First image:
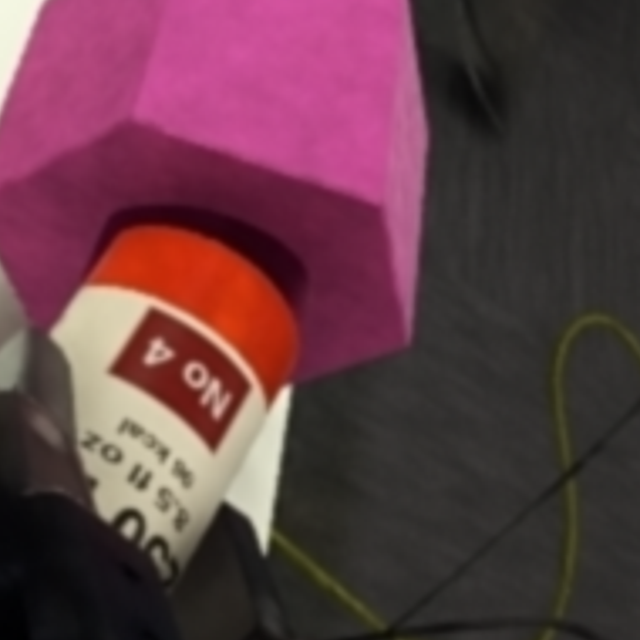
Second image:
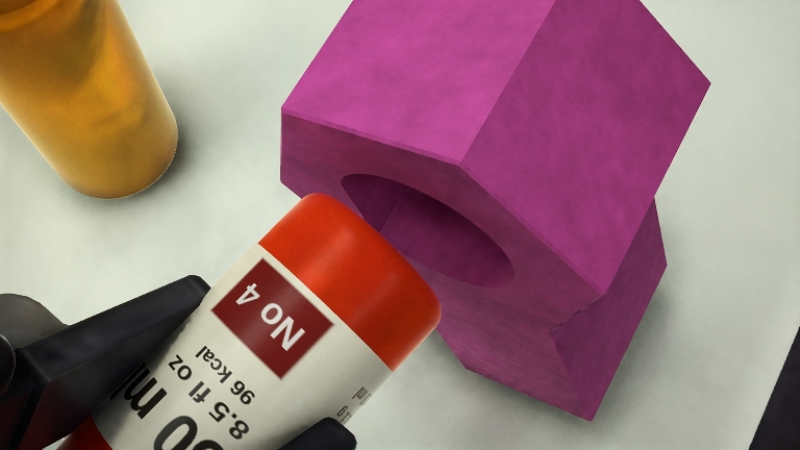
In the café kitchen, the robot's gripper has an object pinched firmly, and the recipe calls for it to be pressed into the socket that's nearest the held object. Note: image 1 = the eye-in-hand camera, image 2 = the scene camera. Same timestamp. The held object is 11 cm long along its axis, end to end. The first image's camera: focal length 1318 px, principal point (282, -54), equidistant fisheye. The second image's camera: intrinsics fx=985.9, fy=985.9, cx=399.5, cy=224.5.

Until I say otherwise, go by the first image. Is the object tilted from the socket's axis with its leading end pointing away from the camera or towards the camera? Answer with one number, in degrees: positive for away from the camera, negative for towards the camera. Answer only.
2

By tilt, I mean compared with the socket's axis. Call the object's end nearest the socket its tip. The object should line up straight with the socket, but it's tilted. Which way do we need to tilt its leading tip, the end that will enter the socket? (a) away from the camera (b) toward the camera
b

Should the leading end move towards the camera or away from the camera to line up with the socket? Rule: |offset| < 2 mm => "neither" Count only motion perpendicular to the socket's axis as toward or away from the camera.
Away

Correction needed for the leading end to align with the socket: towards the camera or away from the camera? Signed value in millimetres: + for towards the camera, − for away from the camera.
-10

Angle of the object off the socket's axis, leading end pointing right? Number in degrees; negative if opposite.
16
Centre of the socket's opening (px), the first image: (191, 280)
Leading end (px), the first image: (201, 297)
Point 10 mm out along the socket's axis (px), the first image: (180, 333)
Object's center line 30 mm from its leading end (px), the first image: (104, 455)
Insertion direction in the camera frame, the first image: [0.13, -0.63, 0.76]
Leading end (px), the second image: (382, 248)
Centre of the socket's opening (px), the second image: (424, 233)
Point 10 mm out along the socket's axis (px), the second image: (399, 277)
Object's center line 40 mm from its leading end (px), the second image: (222, 416)
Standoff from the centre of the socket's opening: 9 mm
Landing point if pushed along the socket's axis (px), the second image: (408, 205)
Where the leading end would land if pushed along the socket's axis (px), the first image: (211, 246)

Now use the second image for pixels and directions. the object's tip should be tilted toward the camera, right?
no
